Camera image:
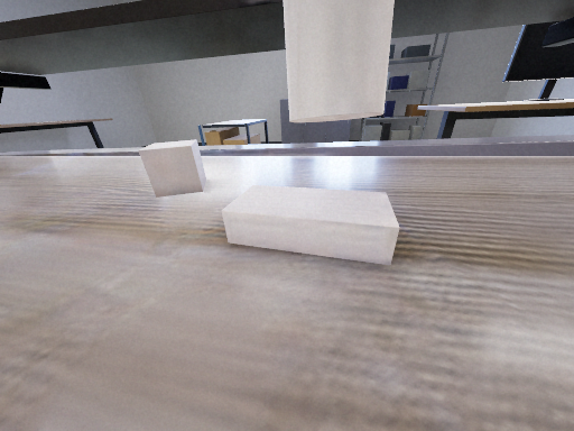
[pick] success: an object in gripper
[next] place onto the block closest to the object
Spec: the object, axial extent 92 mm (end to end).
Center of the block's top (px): (308,200)
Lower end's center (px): (334,118)
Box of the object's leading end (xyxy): [289, 113, 383, 122]
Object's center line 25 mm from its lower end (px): (336,22)
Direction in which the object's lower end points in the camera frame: [0.06, 0.93, 0.36]
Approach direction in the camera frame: [0.04, 0.88, 0.46]
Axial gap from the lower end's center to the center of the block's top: 29 mm
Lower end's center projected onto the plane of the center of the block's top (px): (329,199)
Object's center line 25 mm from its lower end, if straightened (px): (340,18)

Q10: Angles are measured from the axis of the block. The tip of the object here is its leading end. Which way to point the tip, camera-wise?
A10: Away from the camera.

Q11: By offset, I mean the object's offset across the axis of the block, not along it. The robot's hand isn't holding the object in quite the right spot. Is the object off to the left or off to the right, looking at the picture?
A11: It's off to the right.

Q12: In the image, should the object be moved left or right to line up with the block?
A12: Left

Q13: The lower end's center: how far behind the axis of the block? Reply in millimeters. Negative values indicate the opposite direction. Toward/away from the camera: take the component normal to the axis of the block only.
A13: 2

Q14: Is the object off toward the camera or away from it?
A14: away

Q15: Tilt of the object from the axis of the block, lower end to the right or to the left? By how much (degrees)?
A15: Right, 2°
